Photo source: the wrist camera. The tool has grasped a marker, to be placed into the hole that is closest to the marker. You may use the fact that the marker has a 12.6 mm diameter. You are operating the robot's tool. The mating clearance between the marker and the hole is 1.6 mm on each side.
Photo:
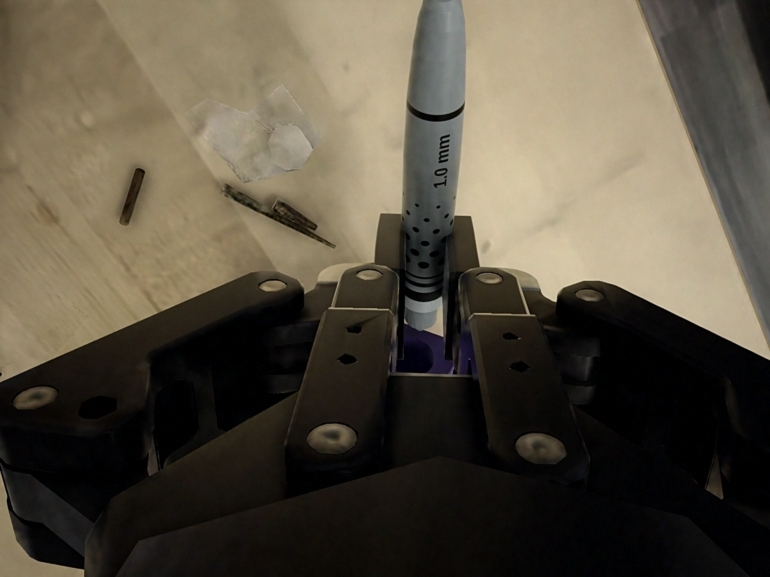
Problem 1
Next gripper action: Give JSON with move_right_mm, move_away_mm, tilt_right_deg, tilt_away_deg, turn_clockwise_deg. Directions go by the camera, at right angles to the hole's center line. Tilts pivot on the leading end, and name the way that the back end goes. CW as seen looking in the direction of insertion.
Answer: {"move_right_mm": -3.4, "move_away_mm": -9.3, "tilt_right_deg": 0, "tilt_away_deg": 11, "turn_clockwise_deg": 0}
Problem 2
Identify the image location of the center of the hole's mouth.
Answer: [406, 357]
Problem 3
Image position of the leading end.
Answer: [419, 328]
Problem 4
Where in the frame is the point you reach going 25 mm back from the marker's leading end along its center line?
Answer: [423, 274]
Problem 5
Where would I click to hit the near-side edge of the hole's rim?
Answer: [404, 378]
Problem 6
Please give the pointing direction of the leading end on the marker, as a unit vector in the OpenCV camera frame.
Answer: [0.00, 0.61, 0.79]
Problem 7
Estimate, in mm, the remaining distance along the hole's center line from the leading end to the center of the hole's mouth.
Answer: 2.3 mm
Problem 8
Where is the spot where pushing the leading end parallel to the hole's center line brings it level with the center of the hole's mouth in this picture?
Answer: [419, 334]
